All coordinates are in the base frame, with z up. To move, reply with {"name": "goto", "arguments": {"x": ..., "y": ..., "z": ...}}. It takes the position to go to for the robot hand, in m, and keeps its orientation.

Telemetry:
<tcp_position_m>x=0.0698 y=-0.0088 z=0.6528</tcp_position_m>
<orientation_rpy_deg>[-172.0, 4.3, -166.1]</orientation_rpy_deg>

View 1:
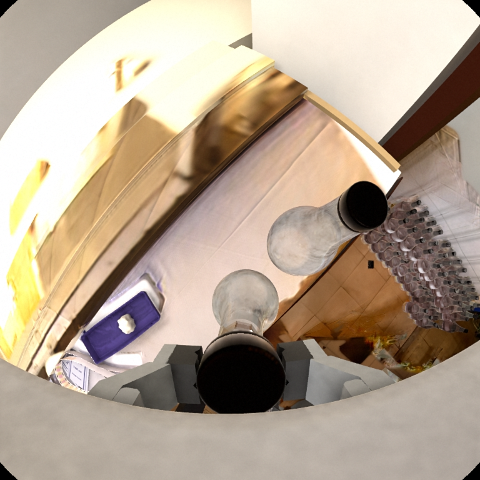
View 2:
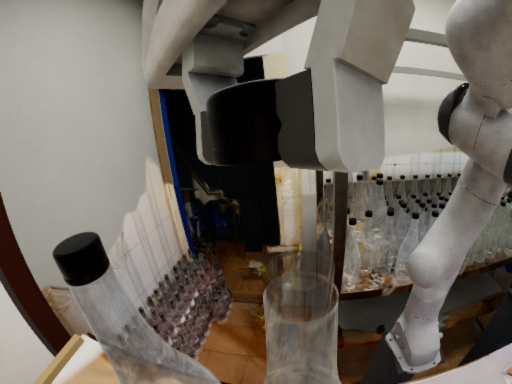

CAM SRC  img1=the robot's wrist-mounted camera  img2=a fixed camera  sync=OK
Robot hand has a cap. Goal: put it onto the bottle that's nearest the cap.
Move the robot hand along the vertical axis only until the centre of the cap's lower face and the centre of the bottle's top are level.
{"name": "goto", "arguments": {"x": 0.0698, "y": -0.0088, "z": 0.6146}}

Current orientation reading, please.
[-172.0, 4.3, -166.1]

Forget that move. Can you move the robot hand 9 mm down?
{"name": "goto", "arguments": {"x": 0.0698, "y": -0.0088, "z": 0.6438}}
